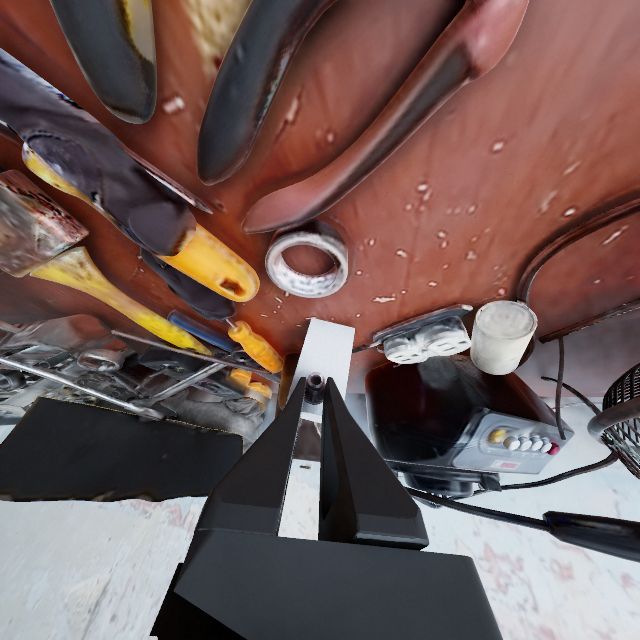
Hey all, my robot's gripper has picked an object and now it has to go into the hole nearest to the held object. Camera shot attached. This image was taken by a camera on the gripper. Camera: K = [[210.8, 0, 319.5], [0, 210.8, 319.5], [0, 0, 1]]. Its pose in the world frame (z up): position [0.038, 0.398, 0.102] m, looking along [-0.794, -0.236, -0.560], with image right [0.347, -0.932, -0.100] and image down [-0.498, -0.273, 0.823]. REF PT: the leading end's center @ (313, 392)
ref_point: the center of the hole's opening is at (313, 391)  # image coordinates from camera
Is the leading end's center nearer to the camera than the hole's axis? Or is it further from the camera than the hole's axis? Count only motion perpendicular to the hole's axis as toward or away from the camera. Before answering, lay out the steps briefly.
Leading end at (313, 392), hole at (313, 391)
Gap along the axis ≈ 3.2 mm
Pushed straight in, it lands at (313, 393)
Its miss has a component of 2.6 px nearer to the camera
Scale that way ≈ 1.47 px/mm
Offset = 2.6 / 1.47 = 1.8 mm
Answer: nearer
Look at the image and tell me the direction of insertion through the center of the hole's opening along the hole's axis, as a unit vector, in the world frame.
[-0.97, -0.25, 0.00]
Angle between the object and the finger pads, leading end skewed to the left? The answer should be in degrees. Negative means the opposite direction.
-1
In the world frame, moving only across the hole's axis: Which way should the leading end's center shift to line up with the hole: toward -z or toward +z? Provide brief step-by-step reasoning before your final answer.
Move to the right ≈ -0.2 mm, along [0.25, -0.95, 0.17]
Move further from the camera ≈ 1.8 mm, along [0.04, -0.16, -0.99]
z: -0.2 × 0.17 + 1.8 × -0.99 = -1.8 mm
Answer: -z
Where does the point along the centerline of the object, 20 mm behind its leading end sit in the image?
(316, 382)
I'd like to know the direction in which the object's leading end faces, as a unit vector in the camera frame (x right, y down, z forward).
[-0.10, 0.58, 0.81]
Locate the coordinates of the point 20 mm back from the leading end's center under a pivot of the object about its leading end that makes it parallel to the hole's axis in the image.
(316, 383)
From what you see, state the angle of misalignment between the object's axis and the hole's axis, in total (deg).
2 degrees
